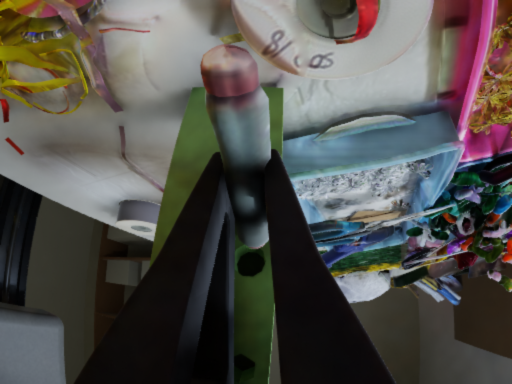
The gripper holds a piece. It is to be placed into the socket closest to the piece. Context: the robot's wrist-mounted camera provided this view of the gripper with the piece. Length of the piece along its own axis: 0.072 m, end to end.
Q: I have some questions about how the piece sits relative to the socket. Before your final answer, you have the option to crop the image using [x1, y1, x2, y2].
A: [180, 150, 350, 320]
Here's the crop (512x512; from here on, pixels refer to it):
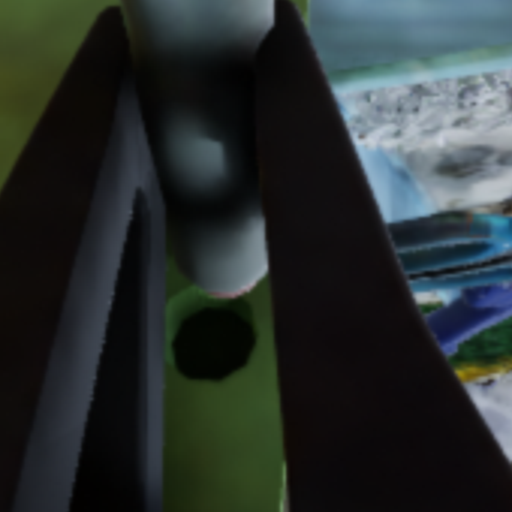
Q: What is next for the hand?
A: Tilt the piece's tail end 14° down in the image, pivoting on its leading end. Shift the piece 3 mm left and 7 mm down in the image. Then push it straight in.
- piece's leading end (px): x=227, y=277
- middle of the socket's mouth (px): x=207, y=331
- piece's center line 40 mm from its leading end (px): x=195, y=61
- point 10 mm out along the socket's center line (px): x=201, y=318
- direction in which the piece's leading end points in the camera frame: [0.07, 0.61, 0.79]
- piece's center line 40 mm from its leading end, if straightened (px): x=208, y=164
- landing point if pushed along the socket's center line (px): x=228, y=278
